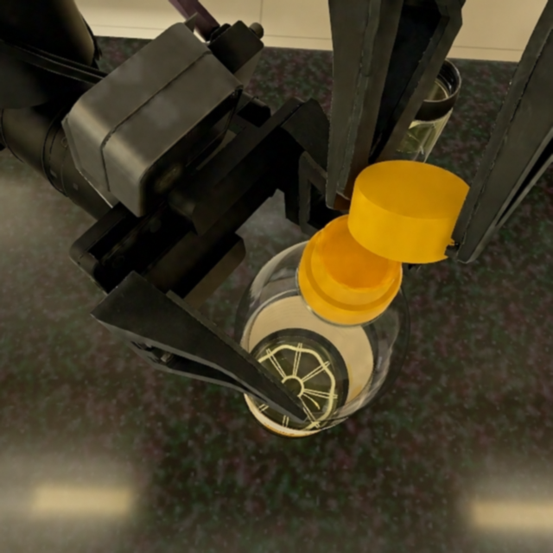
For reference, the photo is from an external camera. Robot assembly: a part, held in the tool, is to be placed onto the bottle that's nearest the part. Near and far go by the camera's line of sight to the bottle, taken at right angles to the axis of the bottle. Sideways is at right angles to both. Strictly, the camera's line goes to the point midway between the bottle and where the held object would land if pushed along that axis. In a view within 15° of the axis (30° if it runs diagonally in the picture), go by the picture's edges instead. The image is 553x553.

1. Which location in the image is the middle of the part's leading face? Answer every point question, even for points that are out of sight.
(403, 228)

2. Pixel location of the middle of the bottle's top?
(359, 251)

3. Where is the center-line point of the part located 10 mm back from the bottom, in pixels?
(411, 195)

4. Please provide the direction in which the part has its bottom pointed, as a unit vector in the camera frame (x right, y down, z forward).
[-0.03, 0.75, 0.66]

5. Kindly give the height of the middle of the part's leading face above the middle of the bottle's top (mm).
12 mm

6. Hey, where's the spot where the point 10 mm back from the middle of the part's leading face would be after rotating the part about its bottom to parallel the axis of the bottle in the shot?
(415, 209)

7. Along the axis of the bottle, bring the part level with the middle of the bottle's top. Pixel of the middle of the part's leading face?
(390, 248)

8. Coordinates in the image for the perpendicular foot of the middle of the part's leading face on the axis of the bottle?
(369, 231)

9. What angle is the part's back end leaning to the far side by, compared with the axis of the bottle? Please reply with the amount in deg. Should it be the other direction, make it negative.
24

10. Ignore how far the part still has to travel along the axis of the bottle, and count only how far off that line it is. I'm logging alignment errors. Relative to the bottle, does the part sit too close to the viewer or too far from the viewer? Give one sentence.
It sits too far from the viewer.

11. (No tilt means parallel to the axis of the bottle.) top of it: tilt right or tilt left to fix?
right

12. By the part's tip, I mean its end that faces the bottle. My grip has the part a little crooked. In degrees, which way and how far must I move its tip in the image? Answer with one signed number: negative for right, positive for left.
13°
